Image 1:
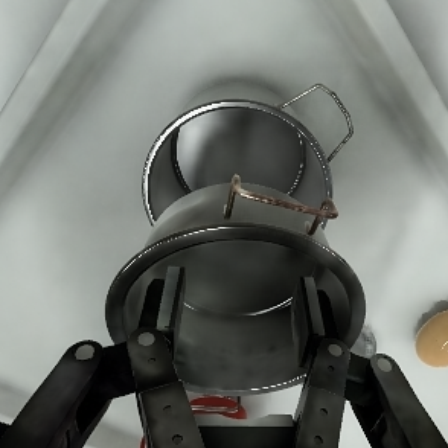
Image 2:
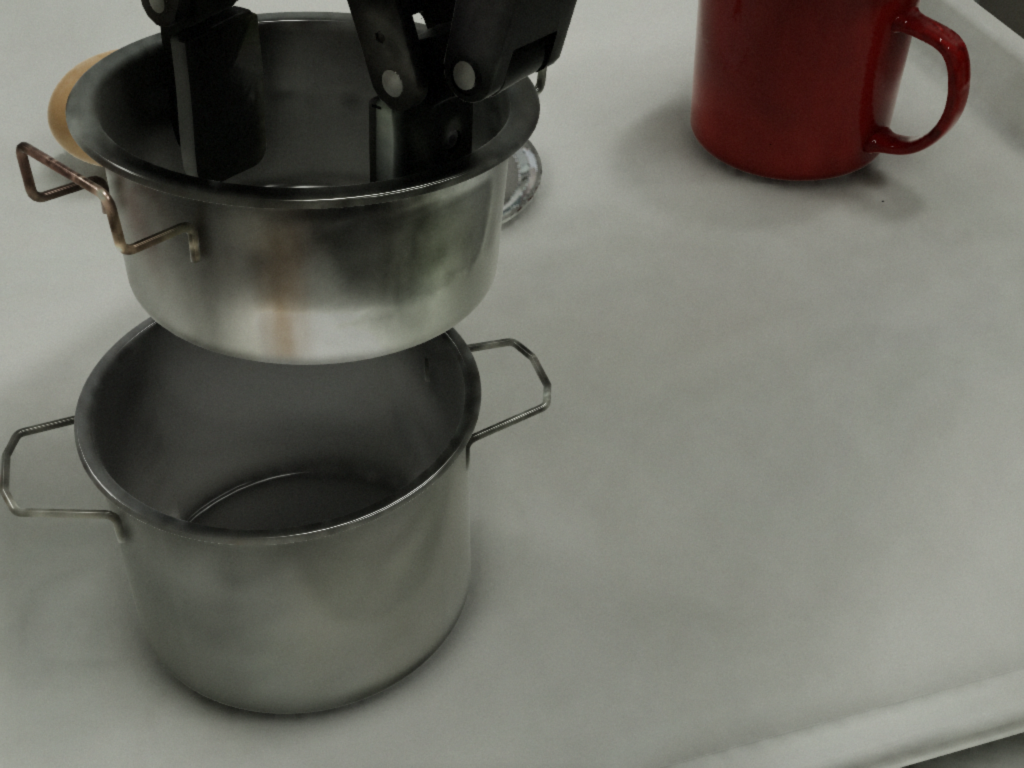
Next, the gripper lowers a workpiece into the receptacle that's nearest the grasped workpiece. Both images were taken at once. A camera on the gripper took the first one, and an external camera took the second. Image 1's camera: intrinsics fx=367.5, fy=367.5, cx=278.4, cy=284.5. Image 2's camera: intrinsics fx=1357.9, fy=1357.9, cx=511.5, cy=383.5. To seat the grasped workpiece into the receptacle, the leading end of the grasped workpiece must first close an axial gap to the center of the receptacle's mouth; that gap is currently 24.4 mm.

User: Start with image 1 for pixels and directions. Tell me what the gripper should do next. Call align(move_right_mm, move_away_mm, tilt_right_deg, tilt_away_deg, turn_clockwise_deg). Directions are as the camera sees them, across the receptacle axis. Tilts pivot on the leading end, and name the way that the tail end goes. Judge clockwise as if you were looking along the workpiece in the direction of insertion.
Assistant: align(0.4, -18.2, 0, -6, 0)
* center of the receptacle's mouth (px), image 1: [240, 203]
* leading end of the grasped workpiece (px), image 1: [239, 259]
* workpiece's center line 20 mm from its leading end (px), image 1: [239, 287]
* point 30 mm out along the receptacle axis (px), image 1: [240, 232]
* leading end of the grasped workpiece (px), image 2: [315, 271]
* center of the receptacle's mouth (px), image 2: [280, 392]
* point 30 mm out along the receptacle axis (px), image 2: [265, 291]
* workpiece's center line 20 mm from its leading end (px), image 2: [312, 195]
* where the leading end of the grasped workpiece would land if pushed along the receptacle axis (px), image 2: [325, 351]
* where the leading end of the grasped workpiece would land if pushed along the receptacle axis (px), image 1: [239, 234]
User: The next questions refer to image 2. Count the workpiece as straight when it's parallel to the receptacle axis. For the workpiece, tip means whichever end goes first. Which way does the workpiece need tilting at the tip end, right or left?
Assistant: Right
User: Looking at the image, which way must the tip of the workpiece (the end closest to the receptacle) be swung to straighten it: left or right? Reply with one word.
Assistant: right
